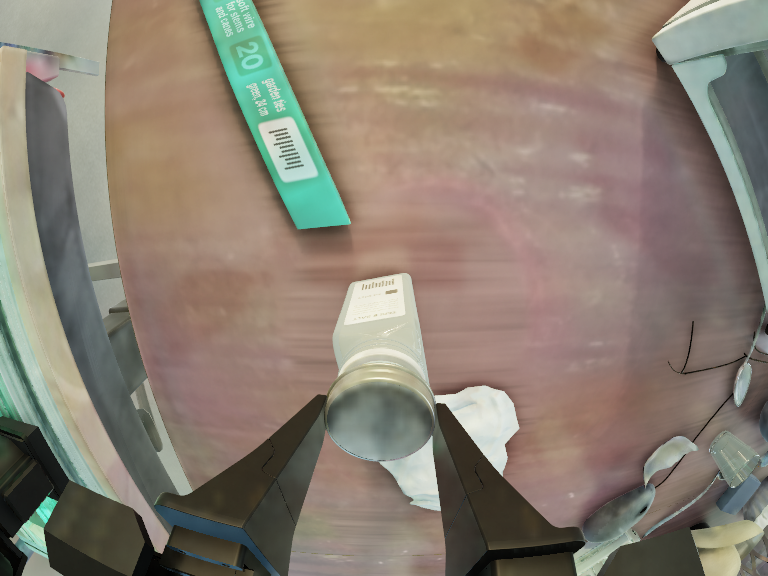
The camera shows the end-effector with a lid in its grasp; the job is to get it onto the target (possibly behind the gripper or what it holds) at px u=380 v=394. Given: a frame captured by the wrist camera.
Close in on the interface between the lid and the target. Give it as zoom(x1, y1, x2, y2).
zoom(290, 290, 470, 470)
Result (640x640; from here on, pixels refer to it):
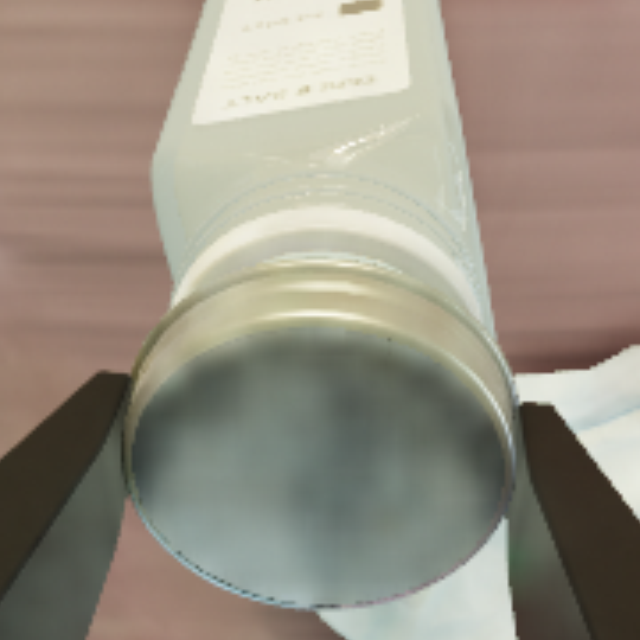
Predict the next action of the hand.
It's lined up and straight, so push it straight on.
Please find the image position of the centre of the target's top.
(323, 370)
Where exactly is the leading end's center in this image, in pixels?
(322, 419)
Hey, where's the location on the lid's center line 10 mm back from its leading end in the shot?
(317, 475)
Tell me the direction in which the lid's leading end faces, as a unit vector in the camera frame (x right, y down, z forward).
[0.04, -0.33, 0.94]
